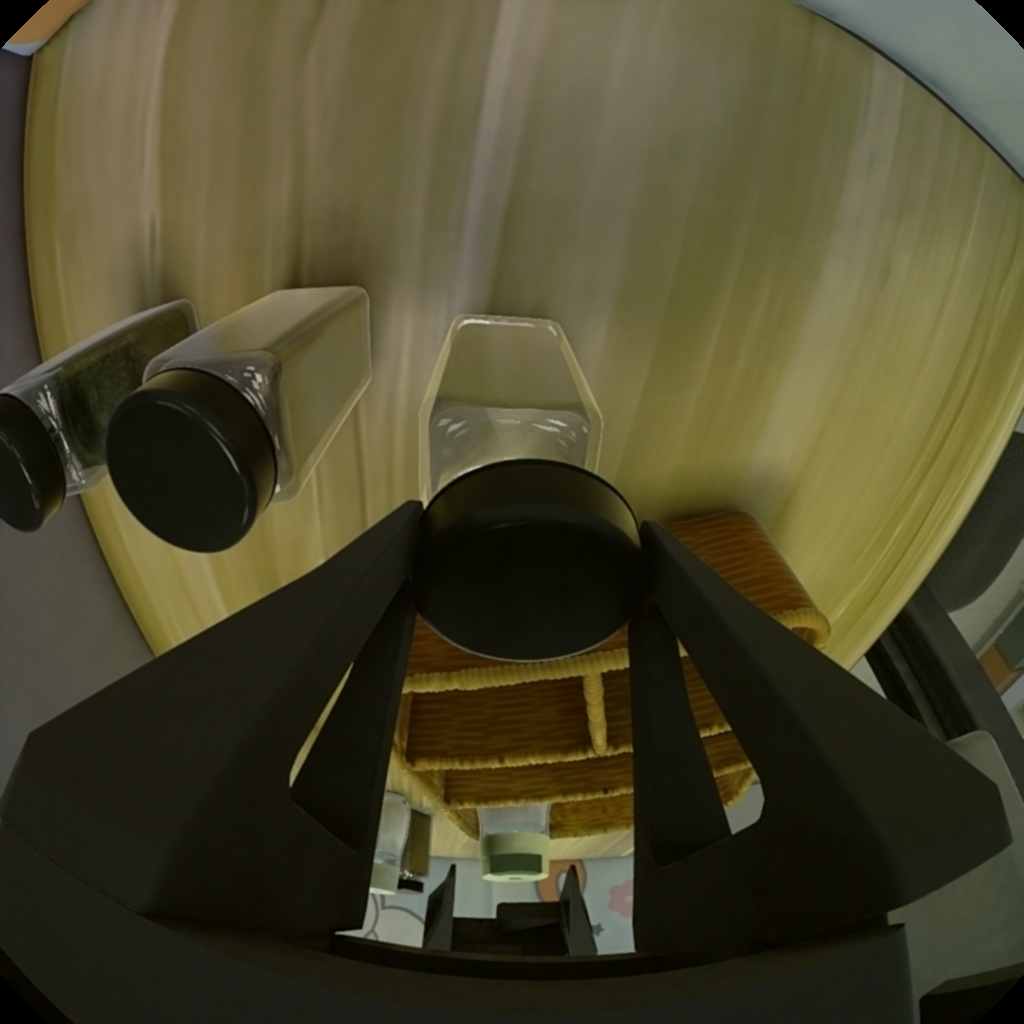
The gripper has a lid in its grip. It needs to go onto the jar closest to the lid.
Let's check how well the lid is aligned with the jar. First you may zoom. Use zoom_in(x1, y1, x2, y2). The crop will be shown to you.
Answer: zoom_in(320, 300, 730, 710)
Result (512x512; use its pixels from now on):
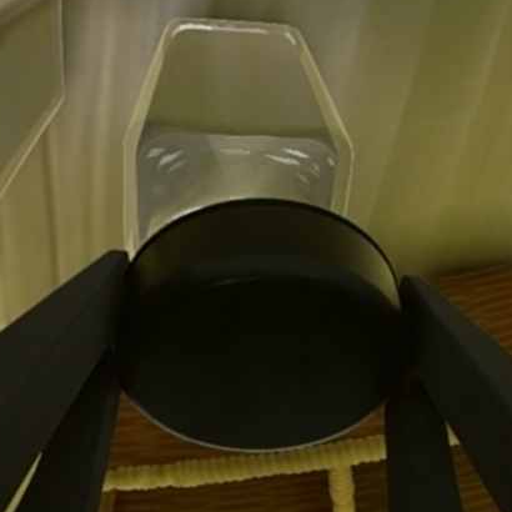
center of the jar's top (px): (234, 295)
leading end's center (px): (259, 311)
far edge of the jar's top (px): (238, 374)
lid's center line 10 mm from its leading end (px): (261, 360)
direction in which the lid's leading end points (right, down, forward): [0.00, -0.66, 0.75]
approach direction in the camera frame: [-0.02, -0.59, 0.80]
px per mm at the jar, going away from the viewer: 4.8
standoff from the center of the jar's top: 4 mm
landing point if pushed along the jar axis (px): (258, 293)
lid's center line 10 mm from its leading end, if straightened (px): (262, 356)
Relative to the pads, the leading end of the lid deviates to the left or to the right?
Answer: left
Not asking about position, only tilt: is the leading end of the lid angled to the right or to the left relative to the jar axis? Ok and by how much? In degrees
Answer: right, 1 degree
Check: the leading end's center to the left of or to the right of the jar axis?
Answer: right
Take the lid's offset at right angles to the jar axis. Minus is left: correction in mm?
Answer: -4 mm
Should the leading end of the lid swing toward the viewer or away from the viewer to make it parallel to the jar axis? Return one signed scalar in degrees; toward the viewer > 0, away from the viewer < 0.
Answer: -5
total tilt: 5 degrees
